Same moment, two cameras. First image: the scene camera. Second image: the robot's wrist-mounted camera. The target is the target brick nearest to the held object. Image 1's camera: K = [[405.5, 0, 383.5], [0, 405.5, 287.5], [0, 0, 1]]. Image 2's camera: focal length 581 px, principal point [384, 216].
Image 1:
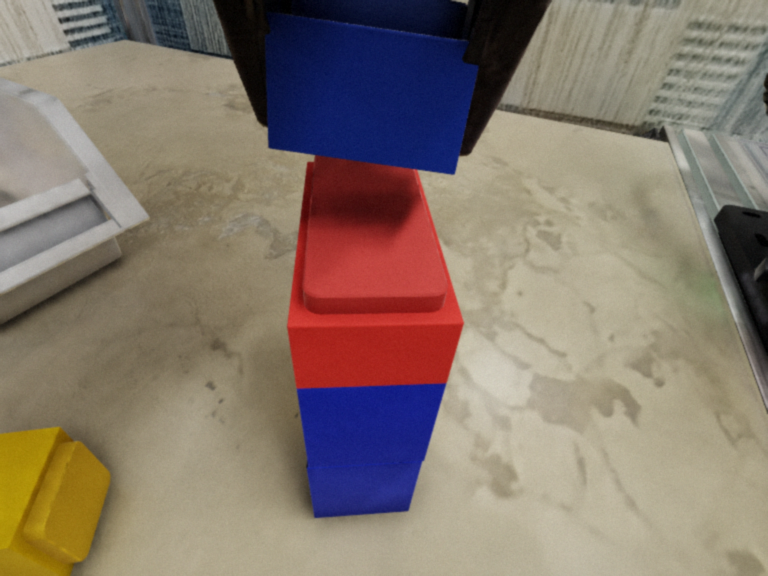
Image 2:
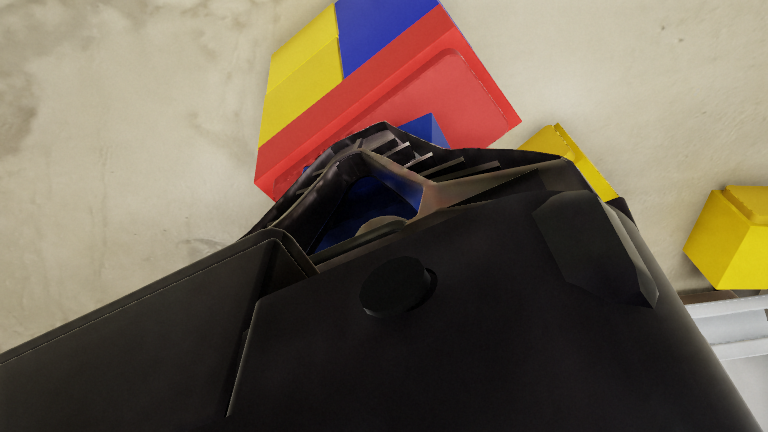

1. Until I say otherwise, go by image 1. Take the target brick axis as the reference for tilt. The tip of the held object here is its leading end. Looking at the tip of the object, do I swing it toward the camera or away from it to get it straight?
Away
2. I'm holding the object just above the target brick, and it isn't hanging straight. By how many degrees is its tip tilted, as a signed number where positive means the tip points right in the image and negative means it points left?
-4°
